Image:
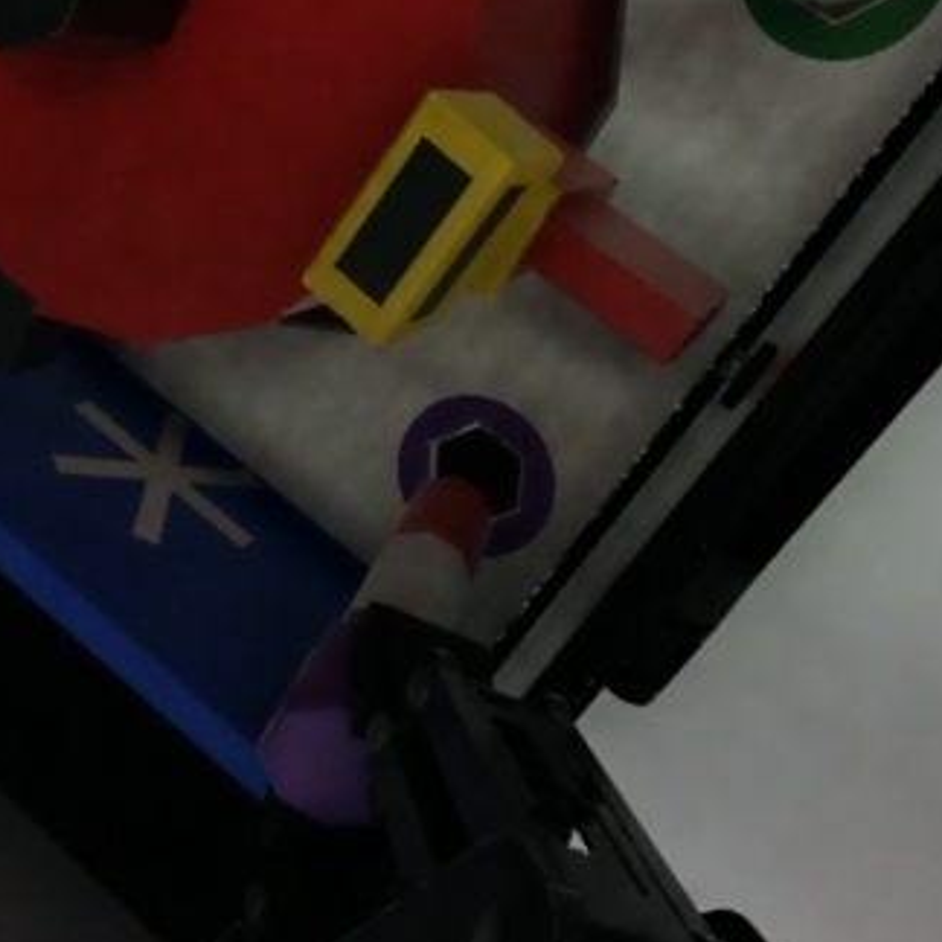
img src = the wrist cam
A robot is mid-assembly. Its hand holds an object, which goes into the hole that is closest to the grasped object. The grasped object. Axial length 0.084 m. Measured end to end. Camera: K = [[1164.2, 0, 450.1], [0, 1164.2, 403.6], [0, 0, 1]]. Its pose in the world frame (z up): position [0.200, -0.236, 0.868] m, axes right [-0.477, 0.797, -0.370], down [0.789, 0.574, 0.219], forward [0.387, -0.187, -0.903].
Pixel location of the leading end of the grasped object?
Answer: [460, 494]
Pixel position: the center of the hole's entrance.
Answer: [474, 477]
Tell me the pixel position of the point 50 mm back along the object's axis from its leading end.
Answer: [395, 630]
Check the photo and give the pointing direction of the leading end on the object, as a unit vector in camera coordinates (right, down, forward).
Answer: [0.21, -0.35, 0.91]
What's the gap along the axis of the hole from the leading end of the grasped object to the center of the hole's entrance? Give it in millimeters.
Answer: 2 mm
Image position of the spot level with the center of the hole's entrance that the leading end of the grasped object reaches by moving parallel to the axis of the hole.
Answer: [464, 491]
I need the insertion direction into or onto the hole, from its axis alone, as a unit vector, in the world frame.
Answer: [0.00, 0.00, -1.00]
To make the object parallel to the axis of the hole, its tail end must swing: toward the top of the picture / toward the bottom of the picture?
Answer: Up
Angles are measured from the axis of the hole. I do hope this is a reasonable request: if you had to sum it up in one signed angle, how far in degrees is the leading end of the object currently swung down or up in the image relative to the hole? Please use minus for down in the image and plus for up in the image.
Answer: +7°
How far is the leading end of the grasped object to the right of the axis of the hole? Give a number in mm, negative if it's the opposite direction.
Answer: -2
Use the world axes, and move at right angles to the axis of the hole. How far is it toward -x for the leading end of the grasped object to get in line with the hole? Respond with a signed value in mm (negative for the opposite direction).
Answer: 4
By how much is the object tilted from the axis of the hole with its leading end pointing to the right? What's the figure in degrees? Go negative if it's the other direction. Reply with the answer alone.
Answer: -10
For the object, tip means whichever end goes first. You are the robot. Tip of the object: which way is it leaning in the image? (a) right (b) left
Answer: b
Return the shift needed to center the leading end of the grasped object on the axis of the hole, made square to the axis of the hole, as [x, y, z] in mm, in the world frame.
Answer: [-3.7, 0.3, 0.0]
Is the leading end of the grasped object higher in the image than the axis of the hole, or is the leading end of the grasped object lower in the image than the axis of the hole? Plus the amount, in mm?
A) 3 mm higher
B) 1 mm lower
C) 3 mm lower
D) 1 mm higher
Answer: C
